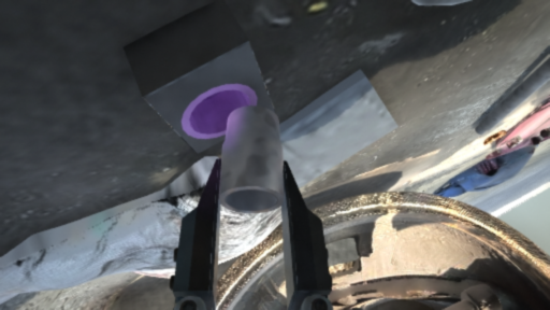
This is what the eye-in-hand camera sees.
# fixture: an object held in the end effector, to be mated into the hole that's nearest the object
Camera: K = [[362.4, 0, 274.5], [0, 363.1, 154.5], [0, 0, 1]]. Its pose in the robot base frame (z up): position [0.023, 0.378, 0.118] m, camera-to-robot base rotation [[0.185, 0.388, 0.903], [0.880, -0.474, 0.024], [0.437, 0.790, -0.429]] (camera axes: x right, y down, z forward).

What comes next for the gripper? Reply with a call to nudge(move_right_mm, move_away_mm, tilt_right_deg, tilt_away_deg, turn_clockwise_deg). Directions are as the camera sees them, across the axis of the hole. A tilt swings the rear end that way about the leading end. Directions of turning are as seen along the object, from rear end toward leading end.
nudge(-11.8, 0.5, 24, 8, 0)
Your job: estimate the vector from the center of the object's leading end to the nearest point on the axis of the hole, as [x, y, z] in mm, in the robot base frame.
[0.2, -11.8, 0.0]
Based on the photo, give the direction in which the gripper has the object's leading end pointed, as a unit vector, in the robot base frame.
[0.13, 0.41, -0.90]
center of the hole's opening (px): (220, 113)
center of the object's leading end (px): (253, 121)
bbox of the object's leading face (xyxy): [227, 105, 278, 136]
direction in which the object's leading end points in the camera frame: [-0.01, -0.85, 0.52]
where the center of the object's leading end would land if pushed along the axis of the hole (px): (242, 101)
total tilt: 25°
